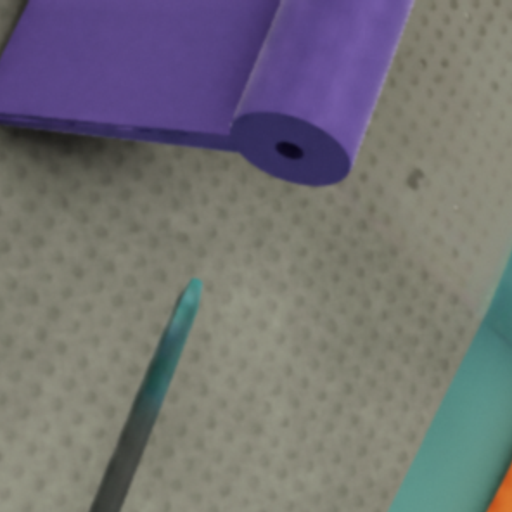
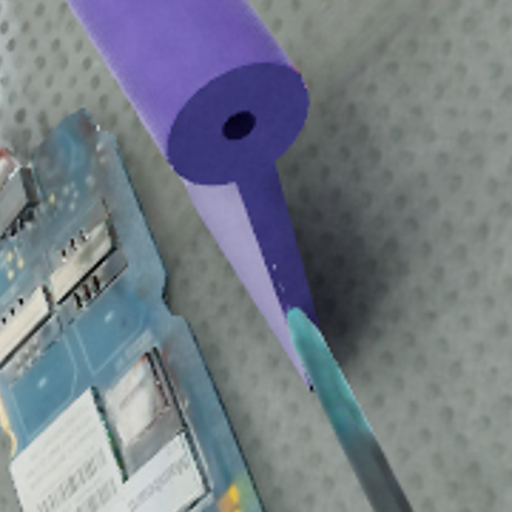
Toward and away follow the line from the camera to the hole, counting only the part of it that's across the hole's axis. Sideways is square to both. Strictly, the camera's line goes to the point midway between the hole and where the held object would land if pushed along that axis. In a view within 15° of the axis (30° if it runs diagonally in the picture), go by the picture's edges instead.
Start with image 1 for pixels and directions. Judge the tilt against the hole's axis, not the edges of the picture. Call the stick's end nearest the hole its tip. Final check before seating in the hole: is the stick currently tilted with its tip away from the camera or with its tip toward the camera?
It is tilted with its tip 6° away from the camera.
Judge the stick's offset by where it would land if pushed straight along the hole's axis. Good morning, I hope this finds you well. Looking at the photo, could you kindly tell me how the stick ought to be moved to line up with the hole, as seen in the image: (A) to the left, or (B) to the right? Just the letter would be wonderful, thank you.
B
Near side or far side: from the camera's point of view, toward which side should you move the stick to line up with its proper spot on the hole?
Far side
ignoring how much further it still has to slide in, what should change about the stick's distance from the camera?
make it farther
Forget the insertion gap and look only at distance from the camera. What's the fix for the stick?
Move it away from the camera.
